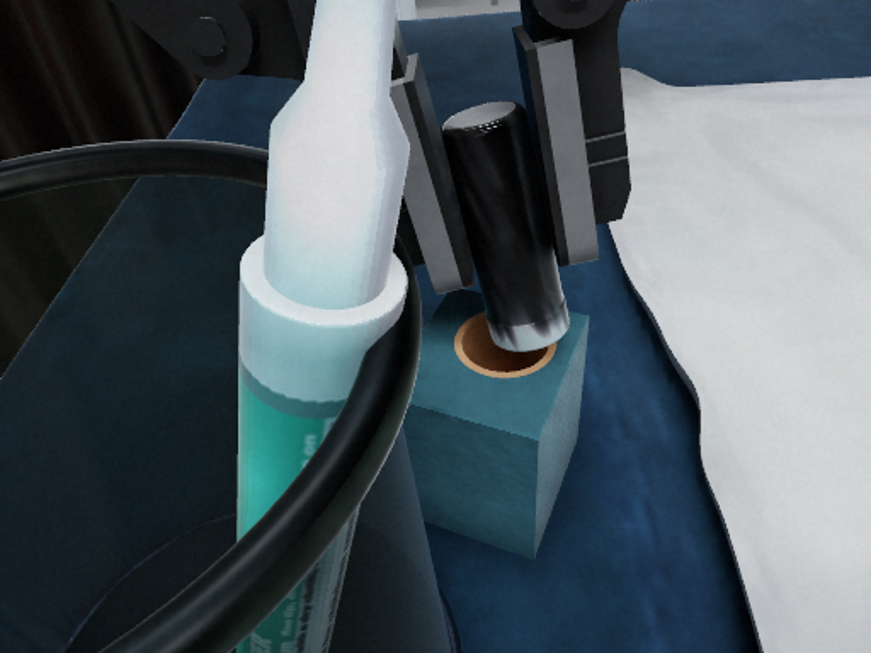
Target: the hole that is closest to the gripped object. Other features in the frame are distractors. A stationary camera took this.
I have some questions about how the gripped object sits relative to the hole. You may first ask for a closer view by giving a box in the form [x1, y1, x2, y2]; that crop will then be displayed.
[360, 100, 730, 470]
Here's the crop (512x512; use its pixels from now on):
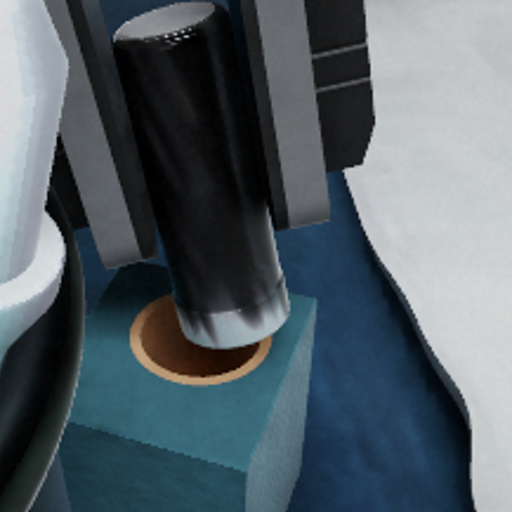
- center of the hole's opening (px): x=200, y=334
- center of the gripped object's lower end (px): x=234, y=317
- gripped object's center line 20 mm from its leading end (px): x=207, y=196
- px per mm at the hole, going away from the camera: 4.5
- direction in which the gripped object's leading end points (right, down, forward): [0.26, 0.82, 0.51]
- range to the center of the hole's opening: 14.1 cm
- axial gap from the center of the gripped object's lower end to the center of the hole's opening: 4.7 mm
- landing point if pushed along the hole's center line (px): x=234, y=340
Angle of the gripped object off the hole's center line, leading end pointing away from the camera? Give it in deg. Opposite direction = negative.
-8
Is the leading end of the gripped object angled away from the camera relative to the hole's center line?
no
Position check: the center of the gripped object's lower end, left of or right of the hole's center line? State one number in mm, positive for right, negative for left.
5.1
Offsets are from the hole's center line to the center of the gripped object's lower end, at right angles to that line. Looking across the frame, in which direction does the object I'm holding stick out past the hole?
To the right.
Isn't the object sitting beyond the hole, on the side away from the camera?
No
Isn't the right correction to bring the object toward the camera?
No
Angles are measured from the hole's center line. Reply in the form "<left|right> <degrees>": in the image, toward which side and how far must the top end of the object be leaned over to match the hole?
right 11
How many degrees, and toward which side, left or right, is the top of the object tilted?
11 degrees, left
